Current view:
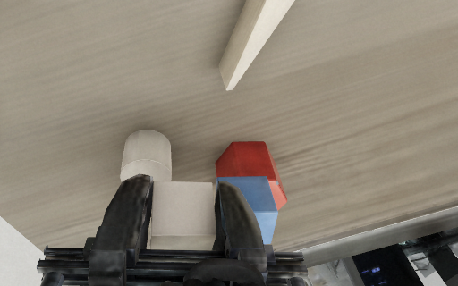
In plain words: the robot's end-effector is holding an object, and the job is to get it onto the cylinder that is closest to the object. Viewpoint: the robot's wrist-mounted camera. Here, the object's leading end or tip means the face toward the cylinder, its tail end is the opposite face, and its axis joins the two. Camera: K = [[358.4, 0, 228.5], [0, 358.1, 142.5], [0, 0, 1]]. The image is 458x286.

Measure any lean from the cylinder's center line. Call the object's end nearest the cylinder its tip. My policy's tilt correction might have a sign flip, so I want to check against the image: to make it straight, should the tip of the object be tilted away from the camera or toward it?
The tip should be tilted away from the camera.
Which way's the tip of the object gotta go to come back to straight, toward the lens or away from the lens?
Away
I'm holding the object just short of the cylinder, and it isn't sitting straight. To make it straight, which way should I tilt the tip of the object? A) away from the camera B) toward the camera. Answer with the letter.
A
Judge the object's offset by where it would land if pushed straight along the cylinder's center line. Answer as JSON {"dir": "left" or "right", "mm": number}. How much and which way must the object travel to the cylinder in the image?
{"dir": "left", "mm": 18.5}
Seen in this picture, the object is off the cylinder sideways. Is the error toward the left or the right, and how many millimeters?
Toward the right, 18.5 mm
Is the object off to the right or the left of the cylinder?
It's off to the right.
